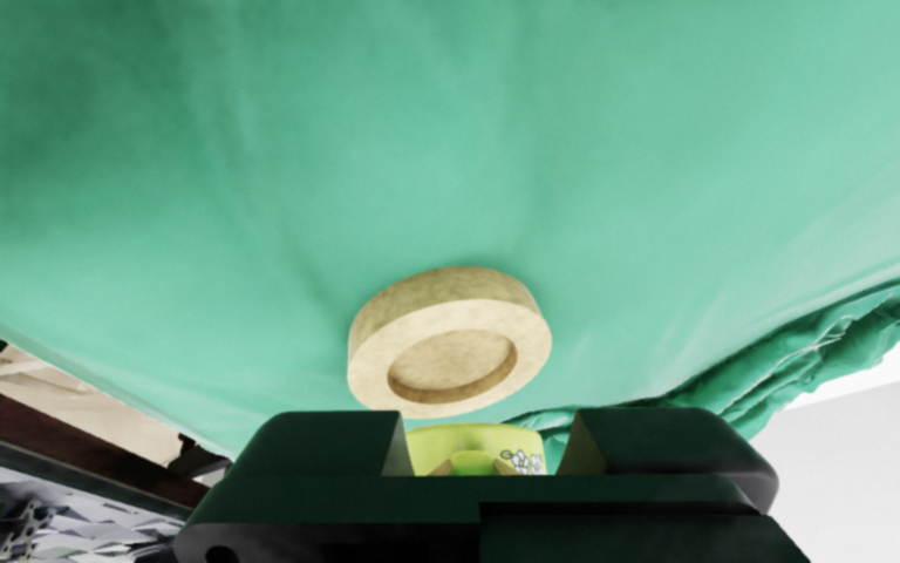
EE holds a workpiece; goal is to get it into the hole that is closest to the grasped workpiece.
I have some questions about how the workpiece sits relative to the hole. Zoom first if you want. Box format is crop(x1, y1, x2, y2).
crop(330, 263, 630, 563)
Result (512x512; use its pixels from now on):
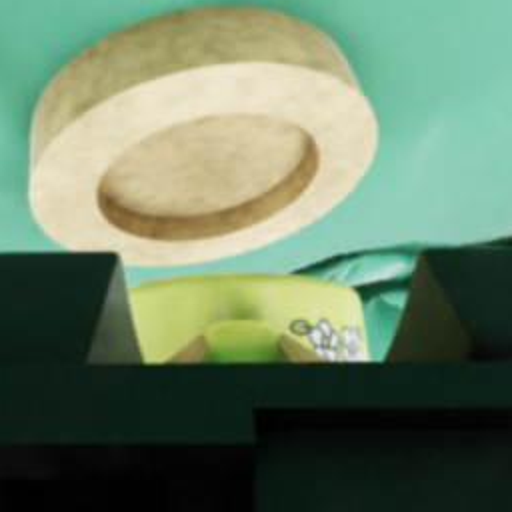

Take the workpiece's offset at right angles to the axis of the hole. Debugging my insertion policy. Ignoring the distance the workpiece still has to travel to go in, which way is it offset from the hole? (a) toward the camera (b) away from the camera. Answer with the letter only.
b

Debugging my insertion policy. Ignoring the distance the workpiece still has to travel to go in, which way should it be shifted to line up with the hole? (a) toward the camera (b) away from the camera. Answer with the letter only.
a

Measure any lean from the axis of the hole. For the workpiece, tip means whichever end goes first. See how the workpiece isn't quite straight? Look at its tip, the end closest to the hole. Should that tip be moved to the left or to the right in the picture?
Left

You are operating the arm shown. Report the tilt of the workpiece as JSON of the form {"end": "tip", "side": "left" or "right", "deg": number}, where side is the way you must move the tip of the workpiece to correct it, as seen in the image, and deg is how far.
{"end": "tip", "side": "left", "deg": 12.1}

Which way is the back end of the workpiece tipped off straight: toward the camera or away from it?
The back end is tipped away from the camera.

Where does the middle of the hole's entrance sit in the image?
(210, 185)

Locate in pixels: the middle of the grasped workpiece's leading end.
(236, 295)

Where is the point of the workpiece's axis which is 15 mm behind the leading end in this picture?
(238, 344)

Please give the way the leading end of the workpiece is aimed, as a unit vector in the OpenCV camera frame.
[0.00, -0.83, 0.56]

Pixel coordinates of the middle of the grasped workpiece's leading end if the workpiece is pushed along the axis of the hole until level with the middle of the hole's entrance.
(212, 190)

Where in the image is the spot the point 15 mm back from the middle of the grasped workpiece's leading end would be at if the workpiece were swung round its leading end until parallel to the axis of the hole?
(247, 341)
